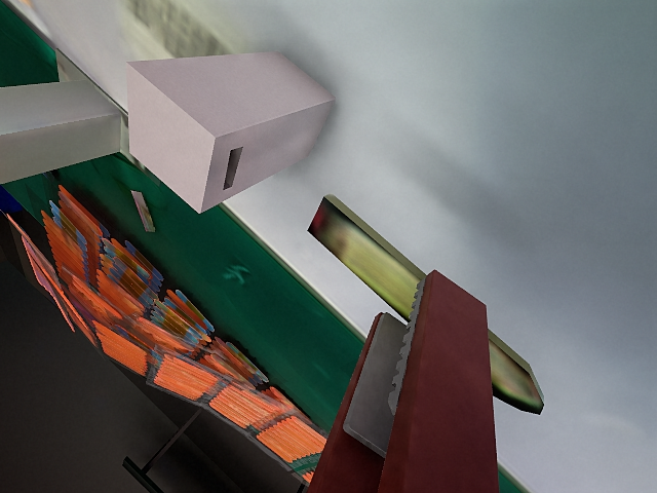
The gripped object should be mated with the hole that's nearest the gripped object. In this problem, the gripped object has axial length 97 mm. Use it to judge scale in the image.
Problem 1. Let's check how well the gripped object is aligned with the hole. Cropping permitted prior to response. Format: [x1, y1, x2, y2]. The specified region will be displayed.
[150, 10, 450, 310]
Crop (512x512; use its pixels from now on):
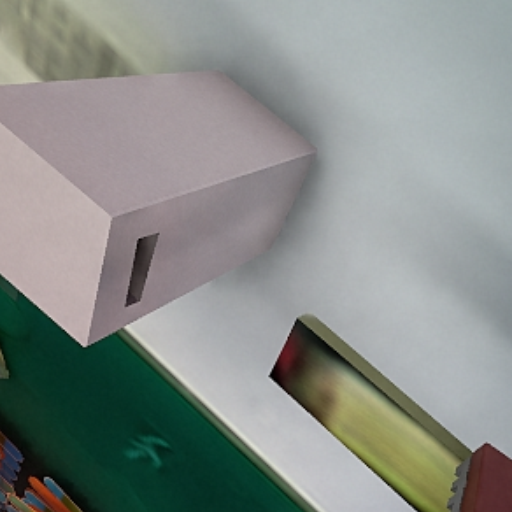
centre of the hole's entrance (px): (139, 272)
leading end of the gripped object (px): (284, 344)
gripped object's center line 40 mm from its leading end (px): (436, 477)
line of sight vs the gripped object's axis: 78°
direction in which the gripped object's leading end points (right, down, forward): [-0.74, -0.66, 0.10]
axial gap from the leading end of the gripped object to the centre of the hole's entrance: 34.6 mm
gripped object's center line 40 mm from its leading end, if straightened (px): (438, 473)
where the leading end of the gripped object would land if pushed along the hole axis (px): (158, 238)
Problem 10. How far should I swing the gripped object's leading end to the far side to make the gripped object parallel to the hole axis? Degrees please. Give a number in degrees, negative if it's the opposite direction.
-2
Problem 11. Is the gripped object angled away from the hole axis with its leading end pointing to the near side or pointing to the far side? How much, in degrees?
far side, 2°
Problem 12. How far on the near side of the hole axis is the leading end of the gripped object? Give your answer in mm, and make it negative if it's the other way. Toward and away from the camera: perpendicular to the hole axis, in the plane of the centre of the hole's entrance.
2.9
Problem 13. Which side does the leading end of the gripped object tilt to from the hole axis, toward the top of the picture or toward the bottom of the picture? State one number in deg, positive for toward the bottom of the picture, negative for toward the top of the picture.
-1
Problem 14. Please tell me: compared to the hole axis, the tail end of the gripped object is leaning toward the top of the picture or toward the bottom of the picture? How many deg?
down, 1°
